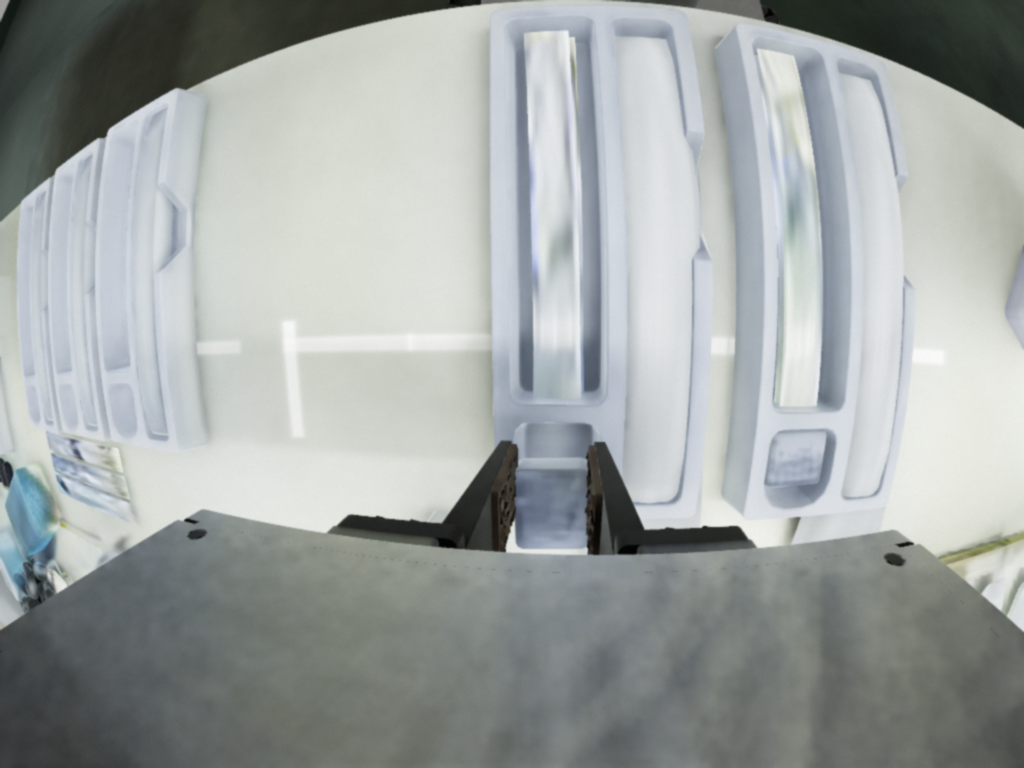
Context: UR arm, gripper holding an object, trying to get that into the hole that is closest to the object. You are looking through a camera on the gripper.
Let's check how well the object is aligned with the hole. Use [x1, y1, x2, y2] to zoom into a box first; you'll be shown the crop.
[450, 370, 660, 580]
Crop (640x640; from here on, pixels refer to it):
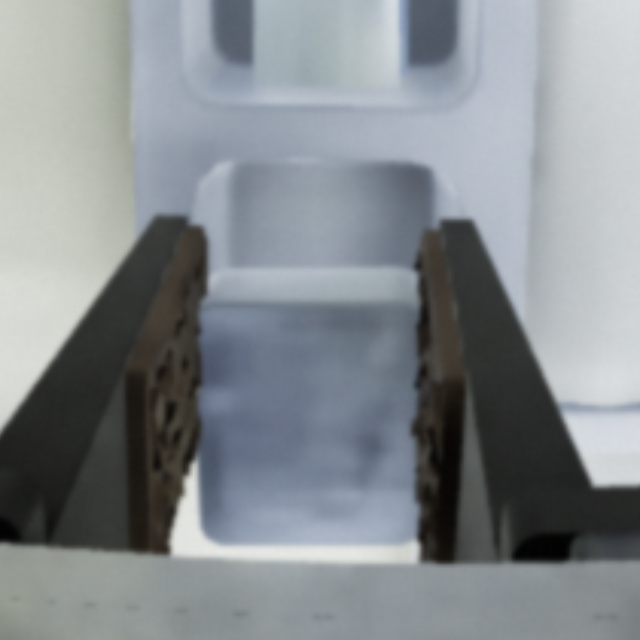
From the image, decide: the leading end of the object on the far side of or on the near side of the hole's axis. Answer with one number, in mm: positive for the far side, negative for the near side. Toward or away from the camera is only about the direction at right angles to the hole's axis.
6.9
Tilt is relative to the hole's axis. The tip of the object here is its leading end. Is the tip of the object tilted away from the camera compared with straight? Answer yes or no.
yes
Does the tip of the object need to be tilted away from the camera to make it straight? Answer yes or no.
no
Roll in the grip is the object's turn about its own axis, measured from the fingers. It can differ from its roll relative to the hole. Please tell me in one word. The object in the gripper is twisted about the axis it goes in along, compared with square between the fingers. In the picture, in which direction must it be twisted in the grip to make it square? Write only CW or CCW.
CW
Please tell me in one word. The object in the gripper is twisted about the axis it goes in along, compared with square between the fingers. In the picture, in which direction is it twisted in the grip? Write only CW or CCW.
CCW
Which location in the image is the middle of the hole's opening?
(324, 285)
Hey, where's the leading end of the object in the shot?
(315, 382)
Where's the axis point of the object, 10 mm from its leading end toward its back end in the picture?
(311, 410)
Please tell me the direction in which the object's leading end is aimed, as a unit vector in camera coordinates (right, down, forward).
[0.13, -0.10, 0.99]
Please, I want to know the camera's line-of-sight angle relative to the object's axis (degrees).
20
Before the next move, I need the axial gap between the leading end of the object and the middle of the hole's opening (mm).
17.9
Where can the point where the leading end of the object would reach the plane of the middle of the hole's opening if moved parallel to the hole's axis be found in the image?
(321, 330)
